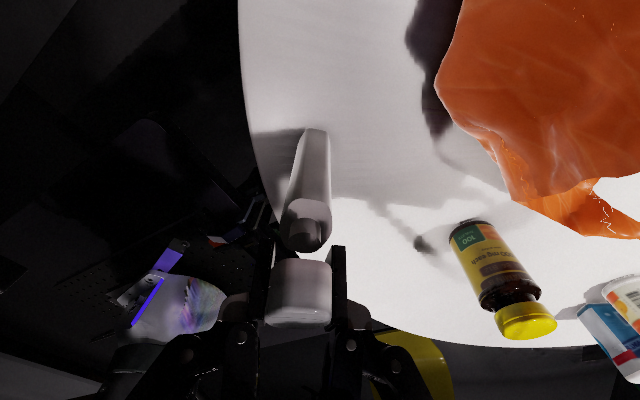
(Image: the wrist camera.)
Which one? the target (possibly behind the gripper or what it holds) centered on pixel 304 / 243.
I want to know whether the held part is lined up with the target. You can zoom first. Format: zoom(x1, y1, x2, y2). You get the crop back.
zoom(230, 230, 370, 370)
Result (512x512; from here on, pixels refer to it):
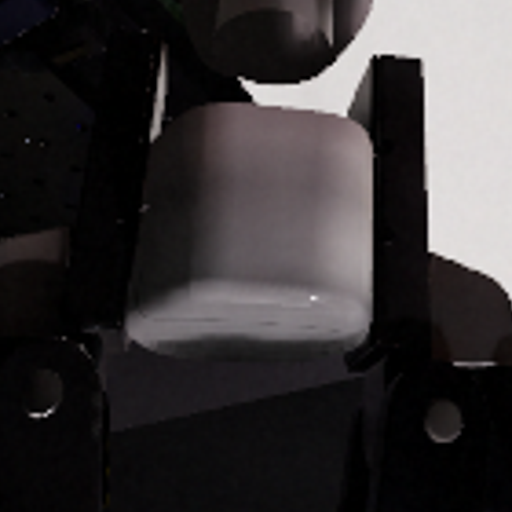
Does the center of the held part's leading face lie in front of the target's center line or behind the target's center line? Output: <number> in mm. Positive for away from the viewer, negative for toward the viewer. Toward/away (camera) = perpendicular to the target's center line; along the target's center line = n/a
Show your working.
Leading end at (258, 166), target at (271, 50)
Gap along the axis ≈ 19.0 mm
Pushed straight on, it lands at (268, 58)
Its miss has a component of 7.9 px away from the viewer
Scale that way ≈ 4.3 px/mm
Offset = 7.9 / 4.3 = 1.8 mm
=> 1.8
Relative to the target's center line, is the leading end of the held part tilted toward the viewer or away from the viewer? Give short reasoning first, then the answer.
If it were straight, the held part would be seen about 57° from end-on
It's seen about 72° from end-on
Its rear end leans 72 - 57 = 15° away from the viewer, so its leading end points toward the viewer
=> toward
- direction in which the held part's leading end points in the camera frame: [0.03, -0.81, 0.58]
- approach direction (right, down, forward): [0.02, -0.63, 0.77]
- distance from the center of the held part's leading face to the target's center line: 1.9 mm
